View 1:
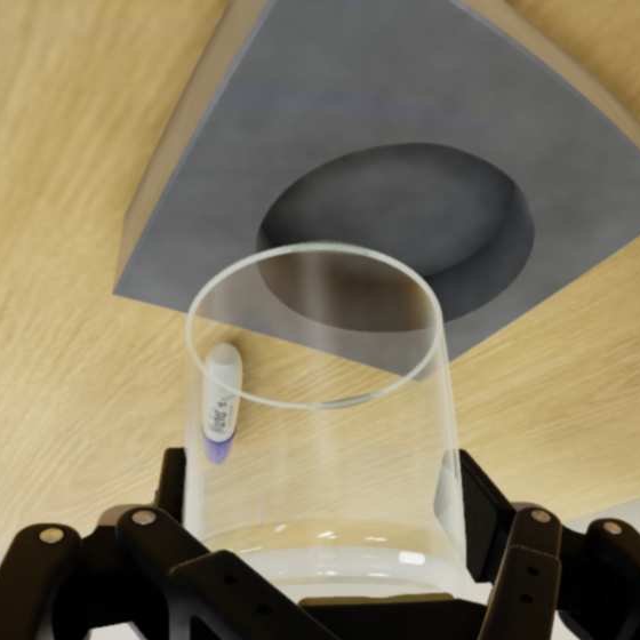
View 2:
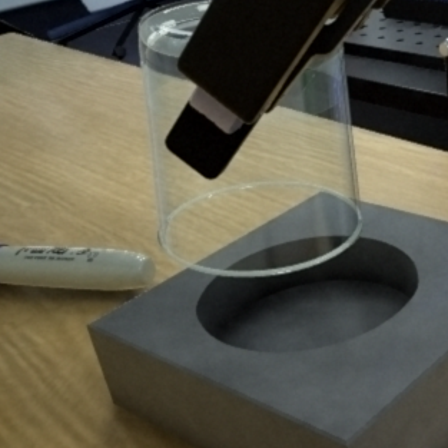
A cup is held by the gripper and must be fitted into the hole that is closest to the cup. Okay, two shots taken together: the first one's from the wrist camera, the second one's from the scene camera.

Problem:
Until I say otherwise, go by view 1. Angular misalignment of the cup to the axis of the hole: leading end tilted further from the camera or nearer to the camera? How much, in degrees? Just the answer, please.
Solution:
5.7 degrees further

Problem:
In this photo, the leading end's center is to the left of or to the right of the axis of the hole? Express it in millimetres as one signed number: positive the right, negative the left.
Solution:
-29.0

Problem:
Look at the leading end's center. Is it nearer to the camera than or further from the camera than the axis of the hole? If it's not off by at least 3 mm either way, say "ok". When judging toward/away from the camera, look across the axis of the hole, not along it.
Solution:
Further

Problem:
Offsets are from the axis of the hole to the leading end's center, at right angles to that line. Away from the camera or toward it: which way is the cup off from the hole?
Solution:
away

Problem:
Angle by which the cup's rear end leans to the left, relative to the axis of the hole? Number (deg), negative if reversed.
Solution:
-0.8
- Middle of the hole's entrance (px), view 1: [399, 254]
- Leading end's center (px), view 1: [315, 335]
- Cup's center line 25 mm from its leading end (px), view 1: [319, 401]
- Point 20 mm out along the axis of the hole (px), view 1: [409, 308]
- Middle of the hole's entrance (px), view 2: [308, 288]
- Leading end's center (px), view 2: [262, 228]
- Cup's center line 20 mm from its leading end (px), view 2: [257, 184]
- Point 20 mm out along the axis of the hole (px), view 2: [299, 242]
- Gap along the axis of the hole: 13.7 mm
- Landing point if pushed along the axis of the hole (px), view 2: [269, 257]
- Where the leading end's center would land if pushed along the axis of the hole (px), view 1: [313, 300]
